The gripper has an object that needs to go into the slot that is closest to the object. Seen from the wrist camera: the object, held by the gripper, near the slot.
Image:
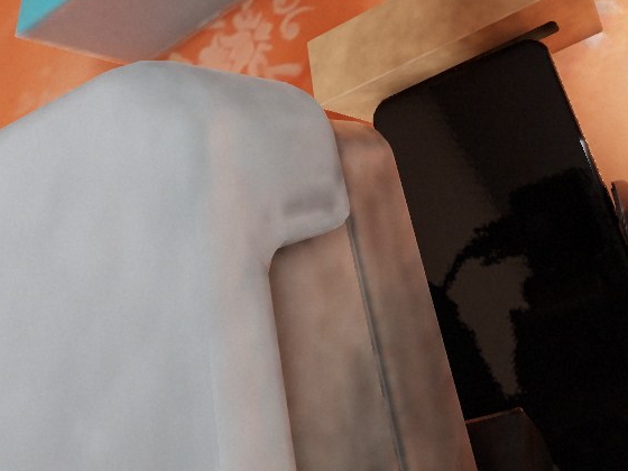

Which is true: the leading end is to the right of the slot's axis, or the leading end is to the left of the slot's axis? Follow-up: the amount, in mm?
Left, 5.4 mm
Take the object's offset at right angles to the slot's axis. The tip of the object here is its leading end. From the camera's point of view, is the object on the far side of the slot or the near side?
The near side
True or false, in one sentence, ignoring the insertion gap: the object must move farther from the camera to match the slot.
True, it must move farther from the camera.
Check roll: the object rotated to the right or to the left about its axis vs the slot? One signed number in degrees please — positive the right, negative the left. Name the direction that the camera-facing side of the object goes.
1
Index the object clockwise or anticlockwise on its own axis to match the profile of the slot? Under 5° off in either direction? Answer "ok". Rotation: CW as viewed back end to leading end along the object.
ok
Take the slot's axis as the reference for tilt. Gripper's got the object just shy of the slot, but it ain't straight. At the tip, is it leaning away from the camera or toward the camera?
Toward
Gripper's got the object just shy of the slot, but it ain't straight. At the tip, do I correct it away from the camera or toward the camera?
Away
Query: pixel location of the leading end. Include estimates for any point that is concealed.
(454, 71)
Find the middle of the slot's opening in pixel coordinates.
(467, 66)
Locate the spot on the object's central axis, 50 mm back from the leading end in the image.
(494, 206)
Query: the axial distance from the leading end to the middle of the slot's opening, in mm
1.2 mm
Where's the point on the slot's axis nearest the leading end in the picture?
(468, 69)
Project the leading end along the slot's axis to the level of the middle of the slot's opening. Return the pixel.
(453, 68)
